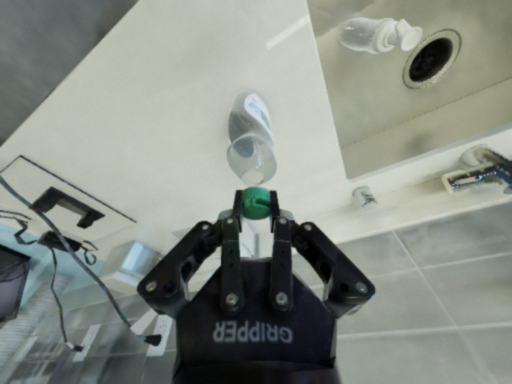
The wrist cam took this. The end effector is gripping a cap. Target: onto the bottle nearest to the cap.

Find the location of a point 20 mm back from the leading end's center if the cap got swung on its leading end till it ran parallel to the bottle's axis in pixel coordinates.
x=256, y=210

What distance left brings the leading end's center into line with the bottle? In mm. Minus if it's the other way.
+3.2

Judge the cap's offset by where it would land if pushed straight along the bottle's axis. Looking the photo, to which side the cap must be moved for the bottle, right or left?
Left

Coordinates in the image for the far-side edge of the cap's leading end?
x=255, y=203

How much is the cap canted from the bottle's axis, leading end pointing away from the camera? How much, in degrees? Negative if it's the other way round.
-10.6

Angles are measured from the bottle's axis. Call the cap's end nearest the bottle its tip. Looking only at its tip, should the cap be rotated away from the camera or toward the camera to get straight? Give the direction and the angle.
Away from the camera, 10.6°

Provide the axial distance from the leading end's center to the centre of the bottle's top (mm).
26.3 mm

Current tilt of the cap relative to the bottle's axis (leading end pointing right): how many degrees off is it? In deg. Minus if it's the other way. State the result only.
+1.2

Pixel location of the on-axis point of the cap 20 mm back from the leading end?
x=255, y=213

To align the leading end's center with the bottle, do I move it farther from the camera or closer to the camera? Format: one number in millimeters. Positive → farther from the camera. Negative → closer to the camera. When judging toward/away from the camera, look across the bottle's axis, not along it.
-2.1

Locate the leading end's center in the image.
x=255, y=195

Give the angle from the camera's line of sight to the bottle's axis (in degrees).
39.4 deg

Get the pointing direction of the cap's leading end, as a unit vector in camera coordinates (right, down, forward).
[0.00, -0.82, 0.57]

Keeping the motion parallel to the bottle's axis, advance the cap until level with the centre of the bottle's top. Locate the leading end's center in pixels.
x=255, y=178

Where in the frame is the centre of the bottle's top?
x=252, y=176
